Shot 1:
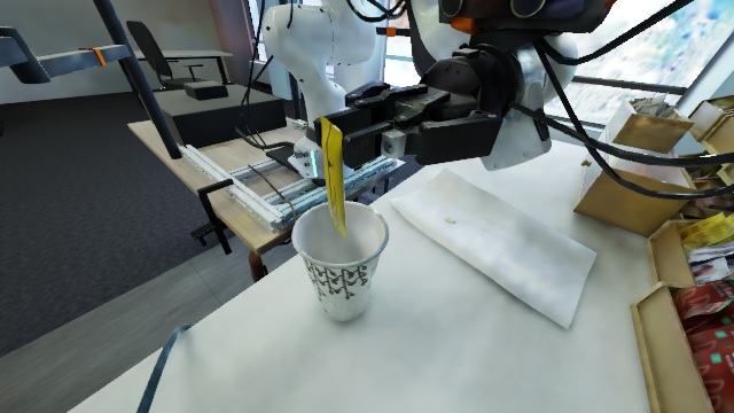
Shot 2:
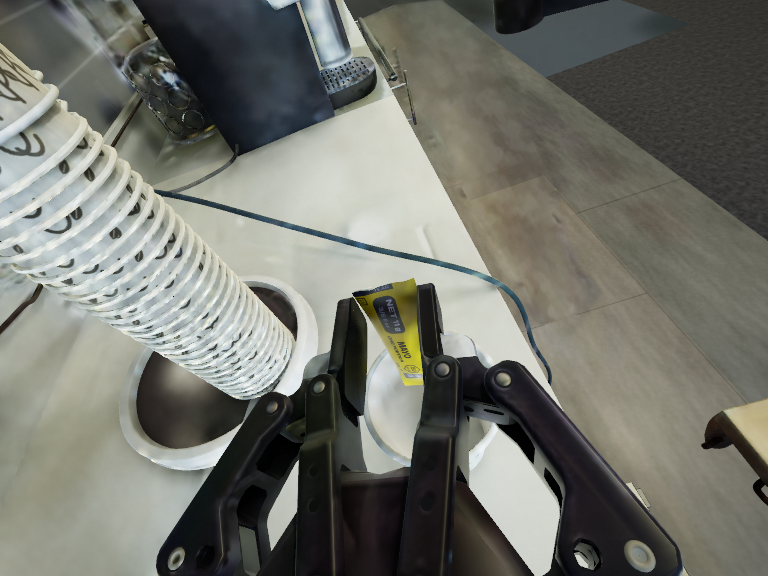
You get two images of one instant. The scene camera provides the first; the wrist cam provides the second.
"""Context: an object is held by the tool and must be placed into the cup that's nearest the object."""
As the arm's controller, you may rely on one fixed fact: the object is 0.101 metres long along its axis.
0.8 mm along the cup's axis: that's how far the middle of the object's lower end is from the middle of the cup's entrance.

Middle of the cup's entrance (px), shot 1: x=341, y=228
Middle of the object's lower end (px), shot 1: x=338, y=230
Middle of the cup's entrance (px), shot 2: x=429, y=391
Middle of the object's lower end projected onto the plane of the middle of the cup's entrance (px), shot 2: x=427, y=384
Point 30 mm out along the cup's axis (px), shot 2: x=420, y=371
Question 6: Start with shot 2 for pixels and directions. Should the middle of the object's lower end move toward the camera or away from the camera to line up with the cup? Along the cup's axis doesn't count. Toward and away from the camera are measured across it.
Toward
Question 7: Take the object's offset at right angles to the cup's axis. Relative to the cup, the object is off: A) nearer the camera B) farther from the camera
B
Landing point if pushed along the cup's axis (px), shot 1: x=338, y=230
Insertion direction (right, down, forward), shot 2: [0.26, 0.59, 0.76]
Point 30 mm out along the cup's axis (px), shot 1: x=340, y=202
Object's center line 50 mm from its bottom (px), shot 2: x=409, y=343
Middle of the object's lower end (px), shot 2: x=427, y=384
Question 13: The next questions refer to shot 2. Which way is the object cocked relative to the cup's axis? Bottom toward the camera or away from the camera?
Toward
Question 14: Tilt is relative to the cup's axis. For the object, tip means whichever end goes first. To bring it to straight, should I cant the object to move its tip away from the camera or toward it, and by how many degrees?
Tip away from the camera, 3°
